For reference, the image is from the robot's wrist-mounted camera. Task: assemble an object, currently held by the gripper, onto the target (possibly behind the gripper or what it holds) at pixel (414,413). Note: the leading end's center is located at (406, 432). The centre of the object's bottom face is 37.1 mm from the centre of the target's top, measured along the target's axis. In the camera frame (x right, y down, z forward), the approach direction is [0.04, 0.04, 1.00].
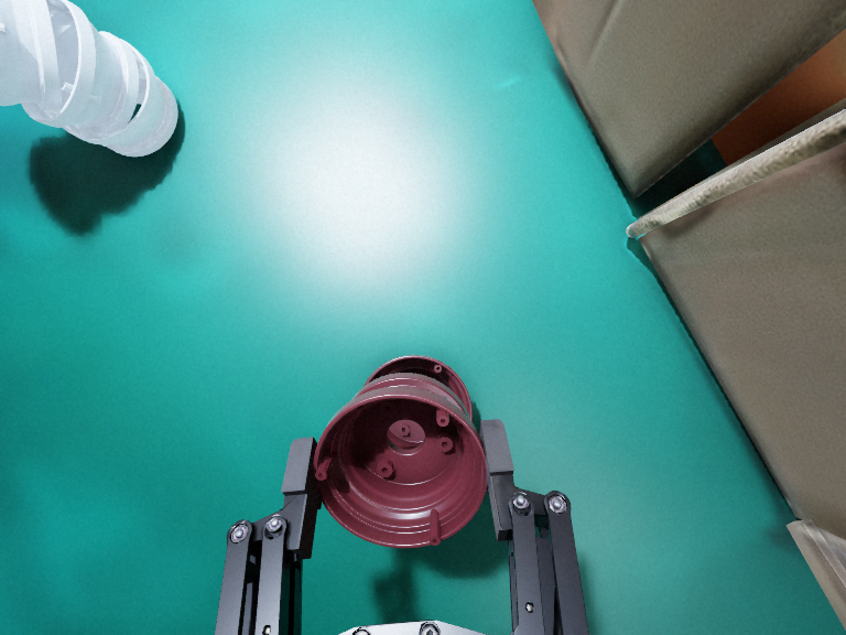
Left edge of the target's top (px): (355, 413)
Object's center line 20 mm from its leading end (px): (402, 462)
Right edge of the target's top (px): (473, 414)
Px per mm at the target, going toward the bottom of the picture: 2.0
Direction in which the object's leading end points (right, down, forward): [0.04, -0.23, 0.97]
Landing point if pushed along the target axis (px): (412, 413)
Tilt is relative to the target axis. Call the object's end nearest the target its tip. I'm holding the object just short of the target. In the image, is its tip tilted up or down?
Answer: Up
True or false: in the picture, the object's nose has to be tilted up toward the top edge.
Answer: False
